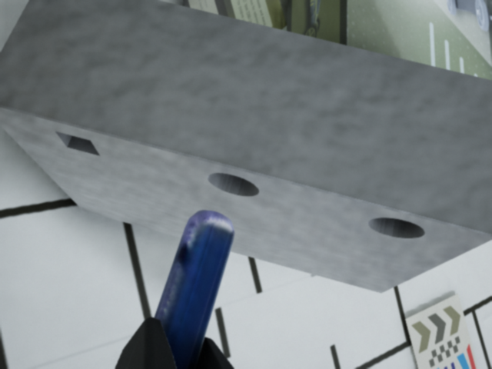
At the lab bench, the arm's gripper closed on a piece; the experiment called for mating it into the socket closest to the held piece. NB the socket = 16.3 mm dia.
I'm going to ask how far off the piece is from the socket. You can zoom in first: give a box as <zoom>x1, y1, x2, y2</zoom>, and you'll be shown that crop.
<zoom>110, 119, 360, 369</zoom>
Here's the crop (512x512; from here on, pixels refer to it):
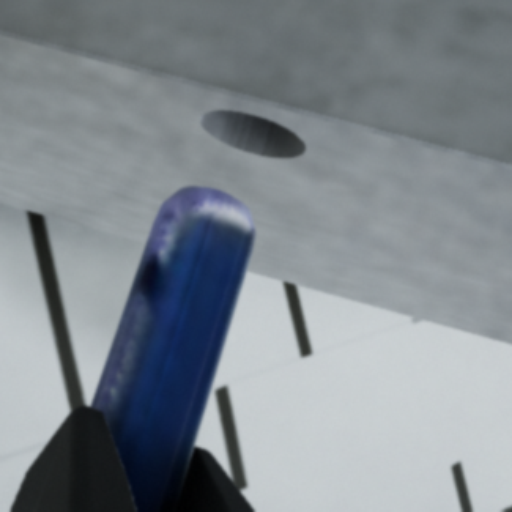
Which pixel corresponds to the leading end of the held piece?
x=216, y=196
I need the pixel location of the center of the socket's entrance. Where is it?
x=252, y=135
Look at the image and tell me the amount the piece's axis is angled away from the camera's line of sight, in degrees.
69.8°
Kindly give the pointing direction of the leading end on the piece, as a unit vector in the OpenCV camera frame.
[0.26, -0.87, 0.42]
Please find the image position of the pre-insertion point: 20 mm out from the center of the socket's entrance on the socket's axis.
x=213, y=263
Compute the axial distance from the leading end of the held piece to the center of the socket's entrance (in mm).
10.5 mm
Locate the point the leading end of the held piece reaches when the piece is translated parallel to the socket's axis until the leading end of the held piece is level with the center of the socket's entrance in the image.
x=236, y=130
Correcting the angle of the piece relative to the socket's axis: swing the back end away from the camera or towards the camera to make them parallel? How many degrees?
away, 4.5°
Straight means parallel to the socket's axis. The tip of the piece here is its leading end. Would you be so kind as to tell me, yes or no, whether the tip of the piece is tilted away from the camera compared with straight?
Yes
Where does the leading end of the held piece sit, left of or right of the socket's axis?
left
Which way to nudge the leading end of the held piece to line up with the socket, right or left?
right
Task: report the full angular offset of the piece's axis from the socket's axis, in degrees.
4.5°
